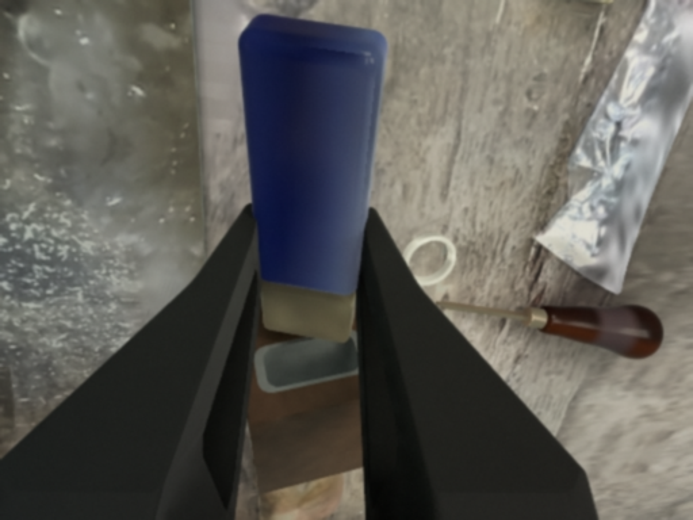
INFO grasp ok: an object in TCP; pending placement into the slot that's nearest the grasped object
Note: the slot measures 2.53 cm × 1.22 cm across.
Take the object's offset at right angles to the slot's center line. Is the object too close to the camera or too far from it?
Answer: Too far
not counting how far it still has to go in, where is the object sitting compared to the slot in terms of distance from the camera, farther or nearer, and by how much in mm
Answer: farther, 7.8 mm
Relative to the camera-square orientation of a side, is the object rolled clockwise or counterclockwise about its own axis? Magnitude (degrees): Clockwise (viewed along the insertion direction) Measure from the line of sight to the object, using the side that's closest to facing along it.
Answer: 10° clockwise
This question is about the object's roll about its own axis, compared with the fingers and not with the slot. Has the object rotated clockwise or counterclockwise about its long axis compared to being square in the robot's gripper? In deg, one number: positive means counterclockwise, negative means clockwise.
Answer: -10
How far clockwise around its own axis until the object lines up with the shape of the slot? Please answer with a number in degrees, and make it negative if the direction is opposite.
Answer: -25
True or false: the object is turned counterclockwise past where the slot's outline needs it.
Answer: False
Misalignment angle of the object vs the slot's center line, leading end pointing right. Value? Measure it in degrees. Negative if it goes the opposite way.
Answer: -1
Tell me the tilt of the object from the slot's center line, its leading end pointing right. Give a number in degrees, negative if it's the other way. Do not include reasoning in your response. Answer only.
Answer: -1
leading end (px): (309, 322)
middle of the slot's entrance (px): (311, 359)
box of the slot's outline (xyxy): [263, 334, 358, 386]
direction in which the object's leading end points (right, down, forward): [-0.07, 0.69, 0.72]
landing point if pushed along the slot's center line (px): (309, 334)
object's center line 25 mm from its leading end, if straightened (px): (311, 260)
